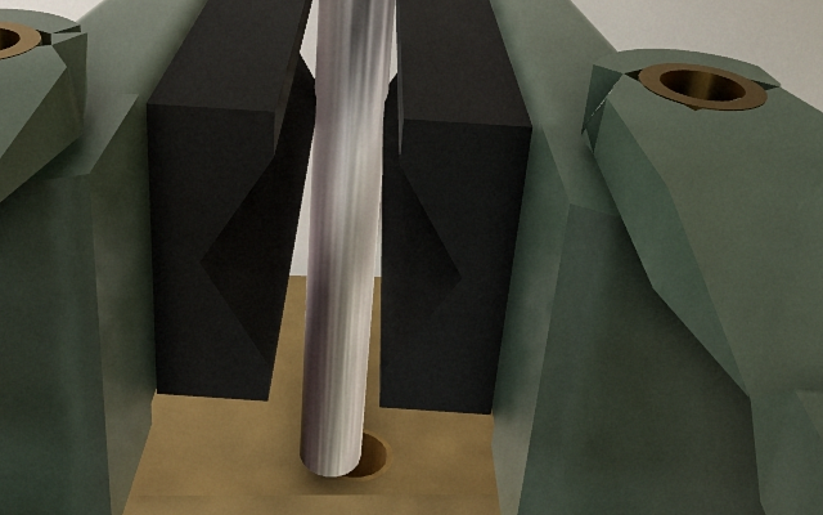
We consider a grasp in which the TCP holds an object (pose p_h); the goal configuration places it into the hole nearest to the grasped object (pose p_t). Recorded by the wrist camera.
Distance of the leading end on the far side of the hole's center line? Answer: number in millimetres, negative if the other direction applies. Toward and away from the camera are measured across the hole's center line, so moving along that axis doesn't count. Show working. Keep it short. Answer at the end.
Leading end at (329, 455), hole at (352, 453)
Gap along the axis ≈ 0.9 mm
Pushed straight in, it lands at (329, 461)
Its miss has a component of 9.0 px closer to the camera
Scale that way ≈ 4.97 px/mm
Offset = 9.0 / 4.97 = 1.8 mm
Answer: -1.8

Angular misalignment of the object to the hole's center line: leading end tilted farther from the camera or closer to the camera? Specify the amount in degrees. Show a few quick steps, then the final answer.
If it were straight, the object would be seen about 51° from end-on
It's seen about 46° from end-on
Its rear end leans 51 - 46 = 5° closer to the camera, so its leading end points farther from the camera
Answer: 5° farther

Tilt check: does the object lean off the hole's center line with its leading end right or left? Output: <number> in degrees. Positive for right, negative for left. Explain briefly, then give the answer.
Leading end at (329, 455)
50 mm back along its center line: (349, 115)
If it were straight, that would be at (348, 102)
The difference has a component of 2.4 px right
At about 8.69 px/mm, that's 2.4 / 8.69 = 0.3 mm
Its rear end leans asin(0.3 / 50) = 0° that way
Answer: 0
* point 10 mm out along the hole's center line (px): (356, 391)
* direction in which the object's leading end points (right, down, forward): [-0.05, 0.91, 0.40]
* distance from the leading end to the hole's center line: 3.6 mm
